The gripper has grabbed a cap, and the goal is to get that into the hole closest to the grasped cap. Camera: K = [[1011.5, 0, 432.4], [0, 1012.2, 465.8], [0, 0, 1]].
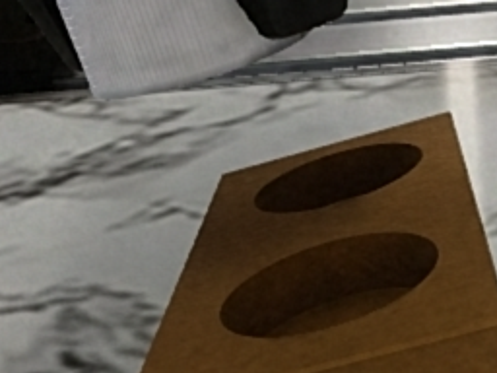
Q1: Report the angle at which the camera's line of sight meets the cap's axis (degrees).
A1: 82 degrees
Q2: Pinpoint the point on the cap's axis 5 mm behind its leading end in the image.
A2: (189, 22)
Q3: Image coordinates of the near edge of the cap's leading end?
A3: (207, 79)
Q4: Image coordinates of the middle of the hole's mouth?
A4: (328, 281)
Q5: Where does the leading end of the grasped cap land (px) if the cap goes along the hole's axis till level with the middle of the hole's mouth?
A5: (278, 267)
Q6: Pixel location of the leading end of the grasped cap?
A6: (203, 61)
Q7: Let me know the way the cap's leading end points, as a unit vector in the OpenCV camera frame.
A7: [0.24, 0.81, 0.53]
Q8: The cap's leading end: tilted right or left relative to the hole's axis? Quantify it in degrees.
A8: 0 degrees
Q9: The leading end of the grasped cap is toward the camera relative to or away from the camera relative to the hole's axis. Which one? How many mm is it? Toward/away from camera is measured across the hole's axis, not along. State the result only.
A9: Away, 12 mm
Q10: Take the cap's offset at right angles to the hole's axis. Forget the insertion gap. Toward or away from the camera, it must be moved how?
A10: Toward the camera
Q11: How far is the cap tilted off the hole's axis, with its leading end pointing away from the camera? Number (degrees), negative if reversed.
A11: 0
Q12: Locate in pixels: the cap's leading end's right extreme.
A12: (311, 27)
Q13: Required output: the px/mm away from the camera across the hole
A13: 2.6
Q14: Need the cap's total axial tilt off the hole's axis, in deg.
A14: 0 degrees
